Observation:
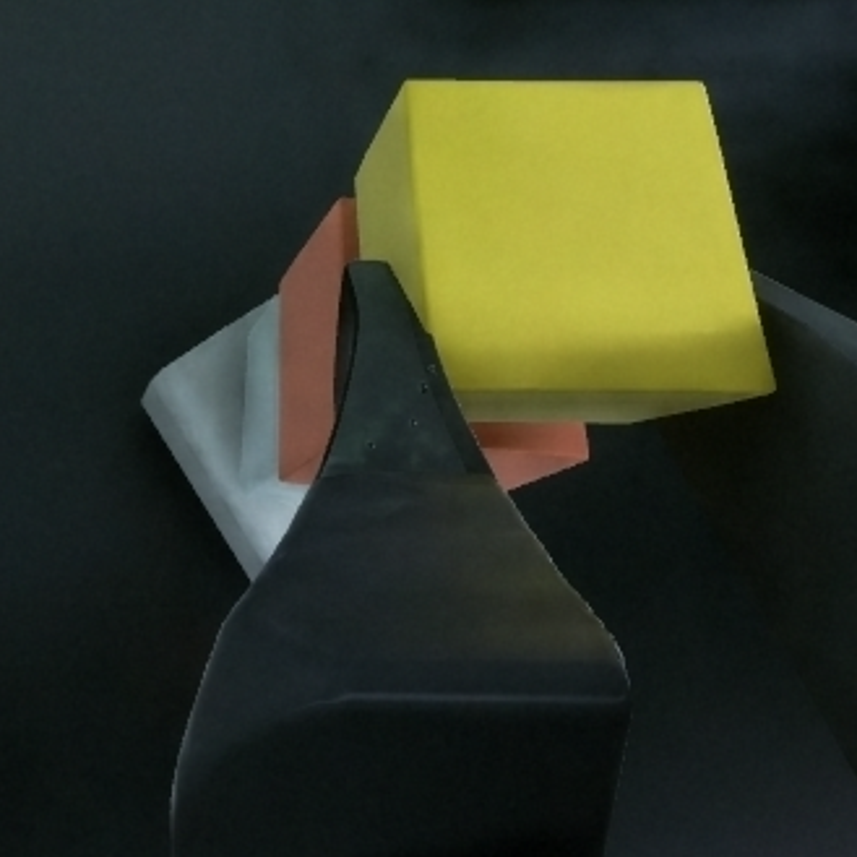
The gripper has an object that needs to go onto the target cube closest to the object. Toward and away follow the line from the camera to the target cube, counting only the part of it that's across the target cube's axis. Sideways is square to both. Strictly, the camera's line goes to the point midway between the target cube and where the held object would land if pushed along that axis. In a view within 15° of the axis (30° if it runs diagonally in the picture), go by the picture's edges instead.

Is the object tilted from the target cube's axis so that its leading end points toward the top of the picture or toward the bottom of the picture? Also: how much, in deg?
Up, 1°
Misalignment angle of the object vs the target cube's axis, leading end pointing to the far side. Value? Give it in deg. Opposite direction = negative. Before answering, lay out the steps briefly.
Leading end at (484, 292)
30 mm back along its center line: (560, 235)
If it were straight, that would be at (601, 198)
The difference has a component of 49.9 px to the near side
At about 6.86 px/mm, that's 49.9 / 6.86 = 7.3 mm
Its rear end leans asin(7.3 / 30) = 14° that way, so its leading end points to the far side
Answer: +14
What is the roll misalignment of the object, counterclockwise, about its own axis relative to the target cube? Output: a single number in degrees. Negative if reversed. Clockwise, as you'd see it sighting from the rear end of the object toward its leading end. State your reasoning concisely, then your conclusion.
Across its leading end, its midline runs from (470, 176) to (501, 422)
Matched to the target cube, that would run from (477, 176) to (492, 422)
So it's rolled about 4° counterclockwise
Answer: +4
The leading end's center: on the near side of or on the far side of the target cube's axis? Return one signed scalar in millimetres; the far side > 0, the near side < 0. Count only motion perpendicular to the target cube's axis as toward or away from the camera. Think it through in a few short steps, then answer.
Leading end at (484, 292), target cube at (459, 319)
Gap along the axis ≈ 6.3 mm
Pushed straight on, it lands at (465, 308)
Its miss has a component of 12.0 px to the far side
Scale that way ≈ 5.83 px/mm
Offset = 12.0 / 5.83 = 2.1 mm
Answer: +2.1
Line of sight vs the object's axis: 20°
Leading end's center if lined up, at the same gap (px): (478, 304)
